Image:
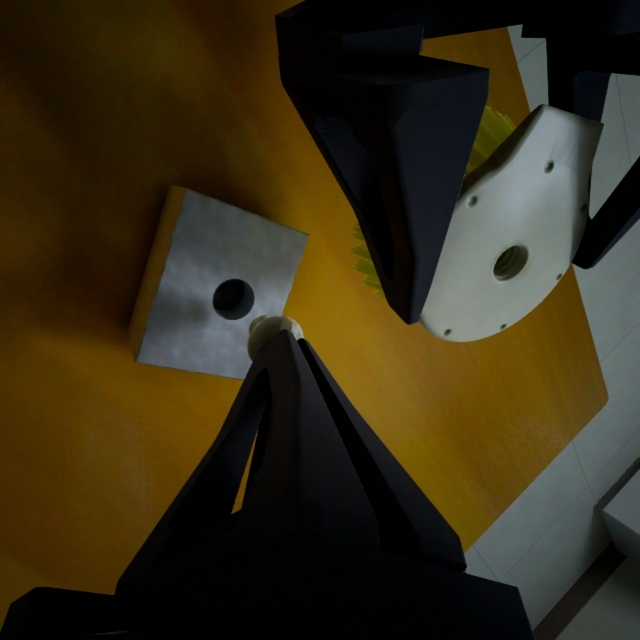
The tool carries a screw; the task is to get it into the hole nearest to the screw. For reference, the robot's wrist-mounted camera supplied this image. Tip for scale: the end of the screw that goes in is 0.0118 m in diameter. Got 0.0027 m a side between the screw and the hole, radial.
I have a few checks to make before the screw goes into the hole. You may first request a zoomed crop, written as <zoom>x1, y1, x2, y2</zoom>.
<zoom>190, 250, 300, 360</zoom>
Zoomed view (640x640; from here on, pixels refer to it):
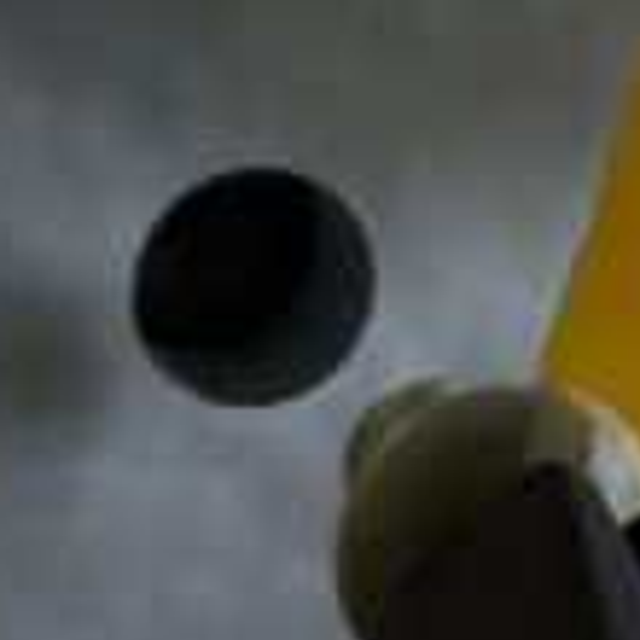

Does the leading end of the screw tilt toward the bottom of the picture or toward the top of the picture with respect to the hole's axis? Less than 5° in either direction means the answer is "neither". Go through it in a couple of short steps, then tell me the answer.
Leading end at [426, 456]
10 mm back along its center line: [476, 514]
If it were straight, that would be at [480, 507]
The difference has a component of 5.9 px toward the bottom of the picture
At about 15.34 px/mm, that's 5.9 / 15.34 = 0.4 mm
Its back end leans asin(0.4 / 10) = 2° that way, so its leading end points toward the top of the picture
=> neither

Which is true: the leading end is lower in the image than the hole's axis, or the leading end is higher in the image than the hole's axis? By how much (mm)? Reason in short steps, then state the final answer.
Leading end at [426, 456], hole at [255, 289]
Gap along the axis ≈ 18.8 mm
Pushed straight in, it lands at [337, 371]
Its miss has a component of 92.7 px toward the bottom of the picture
Scale that way ≈ 13.79 px/mm
Offset = 92.7 / 13.79 = 6.7 mm
=> 6.7 mm lower

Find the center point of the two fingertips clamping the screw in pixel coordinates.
[544, 544]

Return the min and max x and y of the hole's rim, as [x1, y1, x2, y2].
[130, 167, 375, 409]

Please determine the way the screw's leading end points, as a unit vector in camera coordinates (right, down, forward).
[-0.41, -0.34, 0.85]
